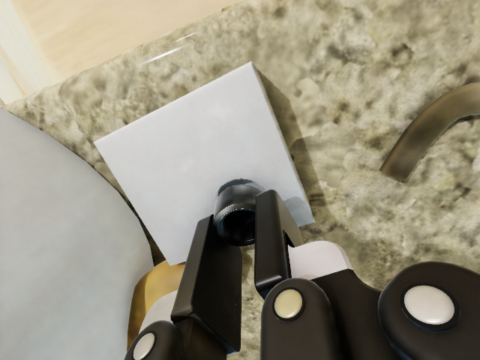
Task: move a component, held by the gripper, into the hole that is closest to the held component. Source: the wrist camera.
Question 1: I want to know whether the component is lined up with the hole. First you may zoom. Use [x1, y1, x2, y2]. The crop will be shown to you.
[150, 120, 300, 270]
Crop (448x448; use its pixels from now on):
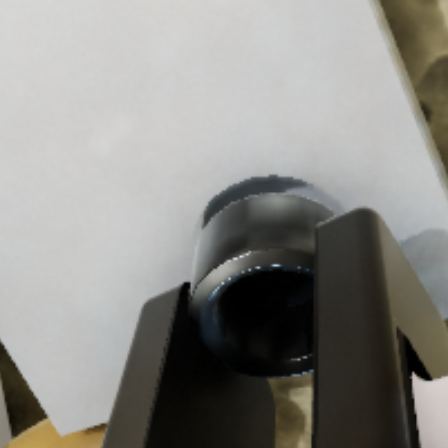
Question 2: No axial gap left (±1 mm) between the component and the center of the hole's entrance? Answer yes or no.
No
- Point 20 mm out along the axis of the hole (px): (253, 331)
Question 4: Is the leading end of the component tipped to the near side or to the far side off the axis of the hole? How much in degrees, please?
Near side, 10°
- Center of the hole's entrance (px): (275, 254)
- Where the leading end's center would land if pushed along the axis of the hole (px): (282, 227)
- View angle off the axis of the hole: 27°
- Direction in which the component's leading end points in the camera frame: [0.01, -0.53, 0.85]
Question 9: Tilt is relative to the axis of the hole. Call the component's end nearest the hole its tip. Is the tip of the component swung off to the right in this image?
No.
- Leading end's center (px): (274, 256)
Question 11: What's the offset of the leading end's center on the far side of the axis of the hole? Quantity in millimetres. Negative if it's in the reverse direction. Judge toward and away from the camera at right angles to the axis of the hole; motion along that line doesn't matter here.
-4
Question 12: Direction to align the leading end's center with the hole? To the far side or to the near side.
Far side
